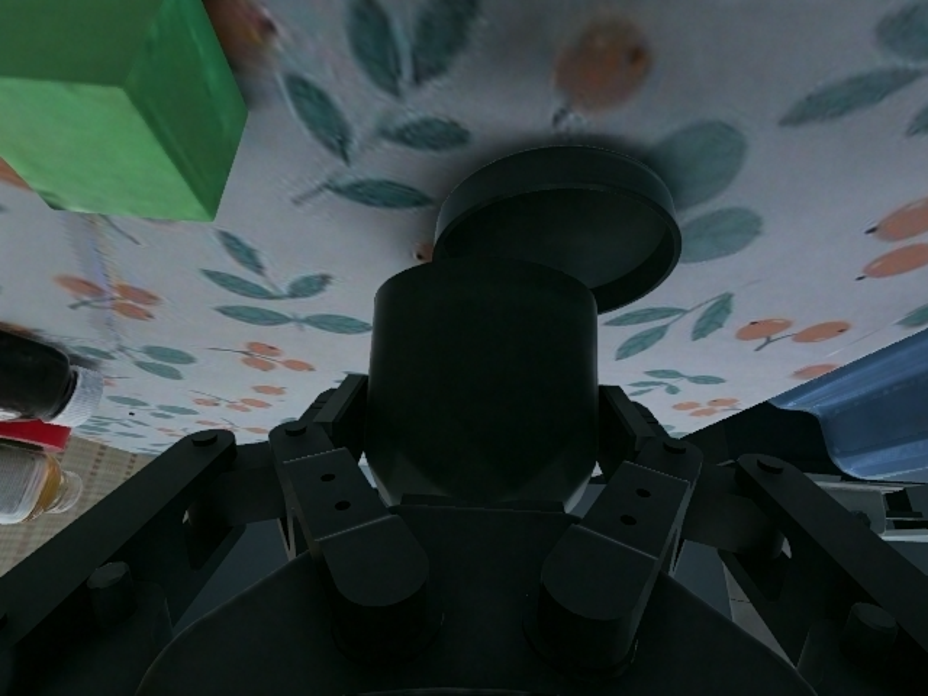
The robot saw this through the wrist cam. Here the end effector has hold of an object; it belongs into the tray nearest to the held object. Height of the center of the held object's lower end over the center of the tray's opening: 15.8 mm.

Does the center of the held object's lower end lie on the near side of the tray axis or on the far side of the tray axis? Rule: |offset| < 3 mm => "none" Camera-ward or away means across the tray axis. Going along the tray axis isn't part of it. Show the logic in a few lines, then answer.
Leading end at [484, 316], tray at [551, 269]
Gap along the axis ≈ 15.8 mm
Pushed straight in, it lands at [485, 277]
Its miss has a component of 7.3 px to the far side
Scale that way ≈ 1.51 px/mm
Offset = 7.3 / 1.51 = 4.8 mm
Final answer: Far side

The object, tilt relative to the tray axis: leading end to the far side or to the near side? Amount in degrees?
Near side, 2°

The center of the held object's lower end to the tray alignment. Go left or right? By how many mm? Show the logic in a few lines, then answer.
Leading end at [484, 316], tray at [551, 269]
Gap along the axis ≈ 15.8 mm
Pushed straight in, it lands at [485, 277]
Its miss has a component of 65.9 px left
Scale that way ≈ 2.8 px/mm
Offset = 65.9 / 2.8 = 23.5 mm
Final answer: Right, 23.5 mm
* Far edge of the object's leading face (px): [490, 354]
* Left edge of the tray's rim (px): [438, 271]
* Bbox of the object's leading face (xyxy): [374, 256, 597, 354]
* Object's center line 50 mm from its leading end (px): [479, 460]
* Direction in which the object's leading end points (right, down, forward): [0.05, -0.93, 0.36]
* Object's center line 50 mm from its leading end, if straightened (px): [480, 459]
